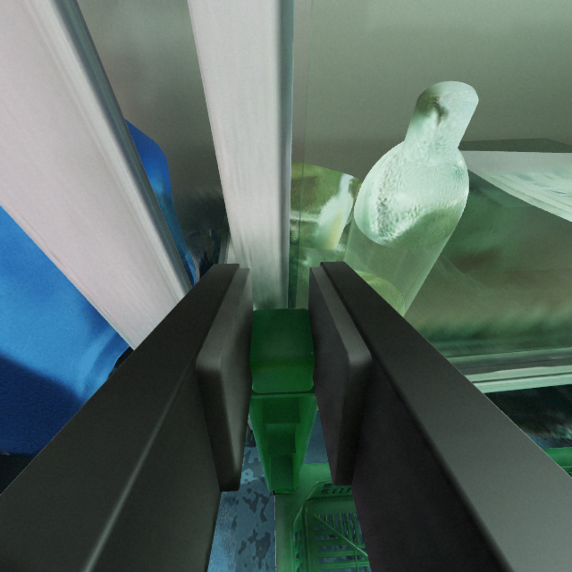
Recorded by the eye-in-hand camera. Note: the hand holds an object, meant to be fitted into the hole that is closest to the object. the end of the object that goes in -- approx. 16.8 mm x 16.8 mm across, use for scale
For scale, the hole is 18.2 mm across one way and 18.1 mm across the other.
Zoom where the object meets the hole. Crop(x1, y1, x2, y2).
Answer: crop(240, 430, 340, 530)
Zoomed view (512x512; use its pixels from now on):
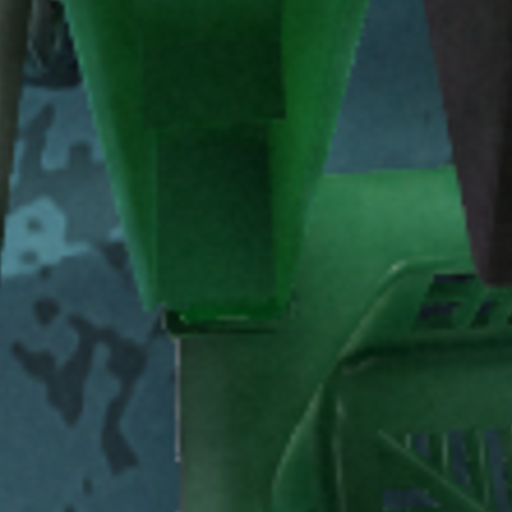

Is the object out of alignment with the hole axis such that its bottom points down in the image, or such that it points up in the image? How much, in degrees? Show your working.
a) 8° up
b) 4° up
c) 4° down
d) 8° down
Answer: Bottom at (214, 240)
50 mm back along its center line: (214, 168)
If it were straight, that would be at (212, 197)
The difference has a component of 29.1 px up in the image
At about 9.44 px/mm, that's 29.1 / 9.44 = 3.1 mm
Its back end leans asin(3.1 / 50) = 4° that way, so its bottom points down in the image
Answer: c

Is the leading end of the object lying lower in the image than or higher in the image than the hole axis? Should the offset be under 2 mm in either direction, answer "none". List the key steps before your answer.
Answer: Bottom at (214, 240), hole at (227, 244)
Gap along the axis ≈ 1.5 mm
Pushed straight in, it lands at (214, 241)
Its miss has a component of 3.6 px up in the image
Scale that way ≈ 7.92 px/mm
Offset = 3.6 / 7.92 = 0.5 mm
Answer: none

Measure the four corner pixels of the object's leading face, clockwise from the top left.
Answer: (161, 178), (263, 173), (270, 305), (161, 311)

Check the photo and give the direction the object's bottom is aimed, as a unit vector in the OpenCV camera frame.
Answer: [-0.01, 0.74, 0.67]

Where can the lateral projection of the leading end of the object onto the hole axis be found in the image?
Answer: (227, 243)
